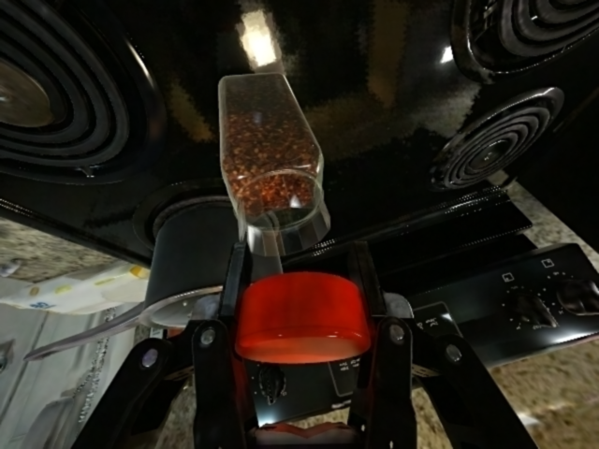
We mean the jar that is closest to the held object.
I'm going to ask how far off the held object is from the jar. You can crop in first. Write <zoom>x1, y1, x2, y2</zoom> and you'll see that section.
<zoom>100, 140, 370, 410</zoom>
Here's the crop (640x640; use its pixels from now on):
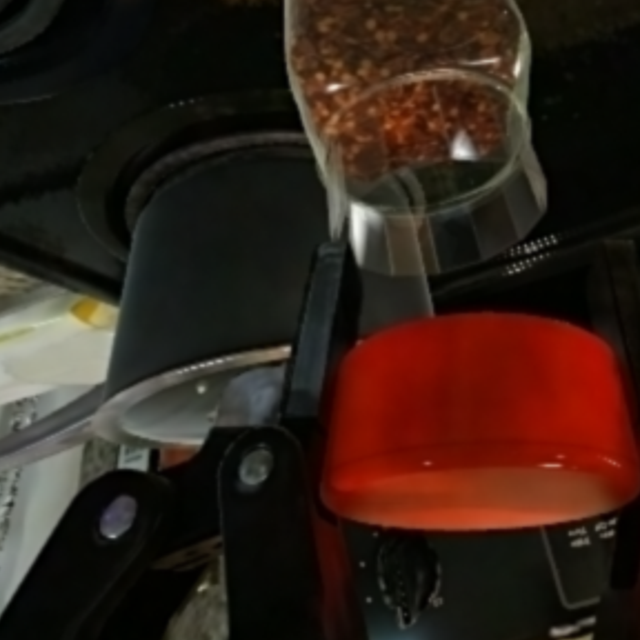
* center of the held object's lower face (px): (477, 379)
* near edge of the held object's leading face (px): (467, 311)
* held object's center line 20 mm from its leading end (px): (481, 491)
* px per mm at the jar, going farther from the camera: 2.2
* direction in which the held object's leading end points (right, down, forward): [-0.03, -0.74, 0.67]
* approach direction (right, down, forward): [-0.23, -0.81, 0.54]
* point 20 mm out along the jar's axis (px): (463, 306)
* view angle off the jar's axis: 59.5°
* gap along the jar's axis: 33 mm
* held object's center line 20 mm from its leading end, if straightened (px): (503, 489)
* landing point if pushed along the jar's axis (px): (445, 242)
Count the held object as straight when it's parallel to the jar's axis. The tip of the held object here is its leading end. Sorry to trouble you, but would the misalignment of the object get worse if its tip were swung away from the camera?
Yes
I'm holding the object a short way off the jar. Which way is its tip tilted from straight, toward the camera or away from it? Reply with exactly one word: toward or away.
away
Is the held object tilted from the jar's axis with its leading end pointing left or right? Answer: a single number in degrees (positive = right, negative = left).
11.3
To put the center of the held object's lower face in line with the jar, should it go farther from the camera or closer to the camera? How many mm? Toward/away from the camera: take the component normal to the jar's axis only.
closer, 8 mm
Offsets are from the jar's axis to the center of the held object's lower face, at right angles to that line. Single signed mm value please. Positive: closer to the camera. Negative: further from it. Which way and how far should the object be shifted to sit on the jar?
8
